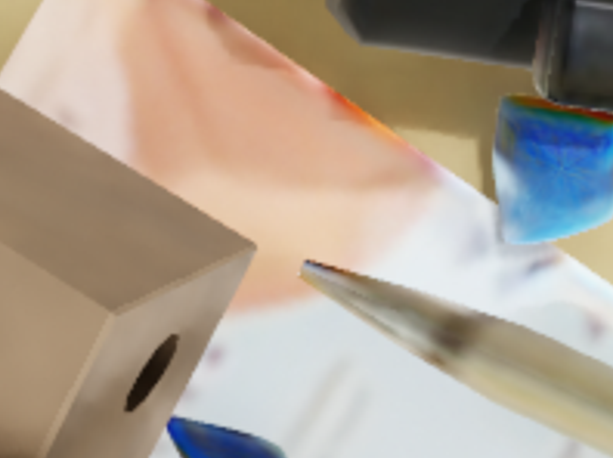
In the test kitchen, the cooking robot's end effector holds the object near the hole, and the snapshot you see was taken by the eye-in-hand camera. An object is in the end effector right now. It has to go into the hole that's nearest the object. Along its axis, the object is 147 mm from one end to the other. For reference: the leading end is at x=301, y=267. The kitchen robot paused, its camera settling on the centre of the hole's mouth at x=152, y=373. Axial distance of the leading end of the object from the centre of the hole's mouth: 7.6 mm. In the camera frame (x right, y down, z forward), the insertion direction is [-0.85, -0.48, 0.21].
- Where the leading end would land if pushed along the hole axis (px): x=237, y=228

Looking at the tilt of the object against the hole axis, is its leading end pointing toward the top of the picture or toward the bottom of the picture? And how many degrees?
7° down

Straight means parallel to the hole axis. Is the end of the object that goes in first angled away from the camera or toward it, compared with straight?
toward
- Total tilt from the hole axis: 14°
